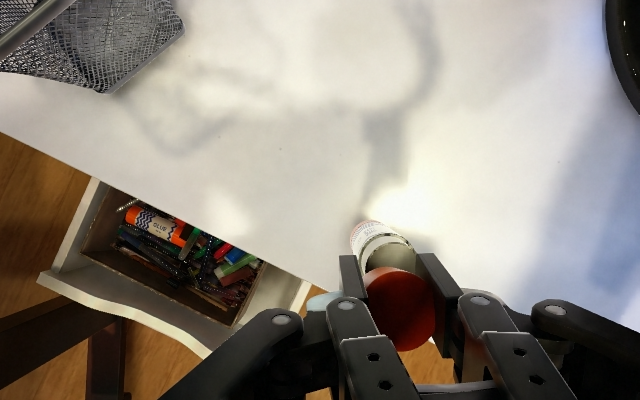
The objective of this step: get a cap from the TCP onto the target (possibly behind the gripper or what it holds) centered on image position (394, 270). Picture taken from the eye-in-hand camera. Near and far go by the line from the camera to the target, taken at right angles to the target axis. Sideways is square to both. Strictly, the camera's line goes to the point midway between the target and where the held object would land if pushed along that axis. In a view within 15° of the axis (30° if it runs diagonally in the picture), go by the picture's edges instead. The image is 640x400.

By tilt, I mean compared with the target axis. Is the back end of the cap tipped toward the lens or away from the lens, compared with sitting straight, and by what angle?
Toward the lens, 5°

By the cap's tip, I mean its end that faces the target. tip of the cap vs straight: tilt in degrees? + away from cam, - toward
+5°

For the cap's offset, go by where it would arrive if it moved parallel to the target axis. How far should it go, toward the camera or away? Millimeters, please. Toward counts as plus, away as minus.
+7.3 mm

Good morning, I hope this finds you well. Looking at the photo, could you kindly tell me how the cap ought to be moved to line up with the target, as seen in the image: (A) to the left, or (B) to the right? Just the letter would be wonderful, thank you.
B

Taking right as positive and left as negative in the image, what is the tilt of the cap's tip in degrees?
-6°

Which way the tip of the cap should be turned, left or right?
It should be turned to the right.

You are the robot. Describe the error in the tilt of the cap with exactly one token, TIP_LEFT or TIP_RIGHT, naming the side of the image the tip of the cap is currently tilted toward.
TIP_LEFT
